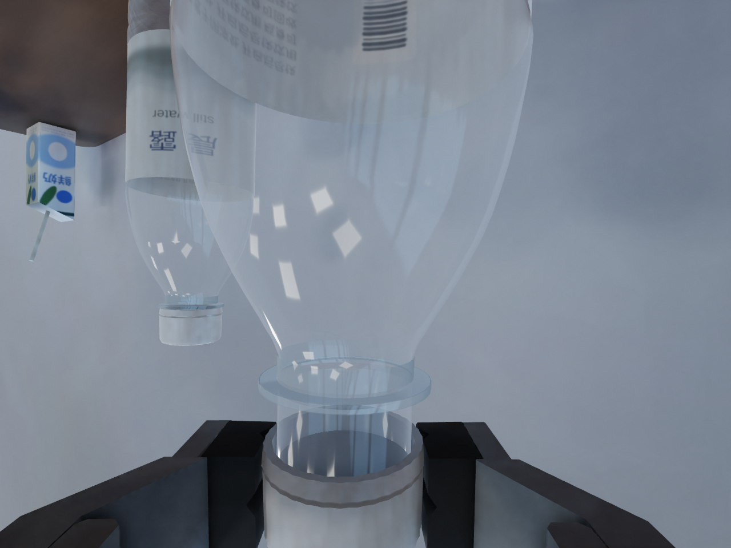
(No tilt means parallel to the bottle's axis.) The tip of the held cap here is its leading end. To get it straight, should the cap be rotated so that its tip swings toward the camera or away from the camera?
Away from the camera
